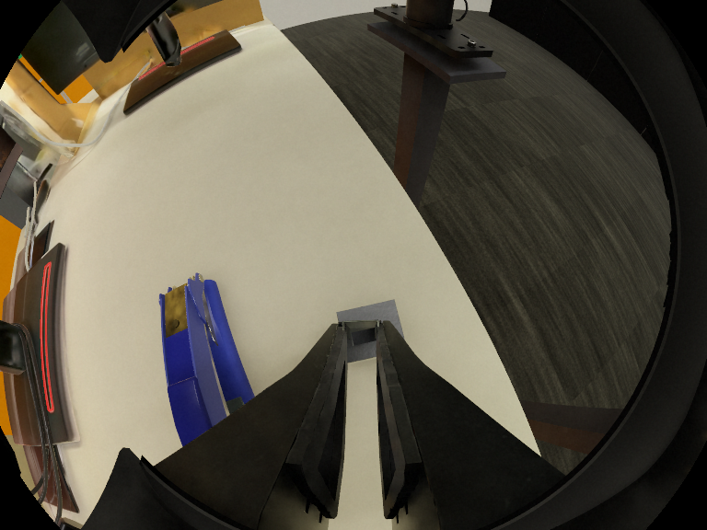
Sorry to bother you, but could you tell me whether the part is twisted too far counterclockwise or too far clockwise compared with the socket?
Clockwise
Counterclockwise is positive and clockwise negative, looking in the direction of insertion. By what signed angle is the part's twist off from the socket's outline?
-11°
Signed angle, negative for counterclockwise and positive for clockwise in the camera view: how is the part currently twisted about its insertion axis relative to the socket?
11°
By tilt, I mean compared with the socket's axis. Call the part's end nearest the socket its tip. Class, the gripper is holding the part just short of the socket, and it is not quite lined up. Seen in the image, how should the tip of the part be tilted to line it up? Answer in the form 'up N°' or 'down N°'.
down 5°
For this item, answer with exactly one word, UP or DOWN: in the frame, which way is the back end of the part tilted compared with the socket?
DOWN
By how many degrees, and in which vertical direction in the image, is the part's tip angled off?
5° up
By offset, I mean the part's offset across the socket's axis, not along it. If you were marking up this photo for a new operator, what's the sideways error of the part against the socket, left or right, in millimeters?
Left, 2 mm
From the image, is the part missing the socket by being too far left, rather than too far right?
Yes
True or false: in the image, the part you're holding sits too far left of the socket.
True
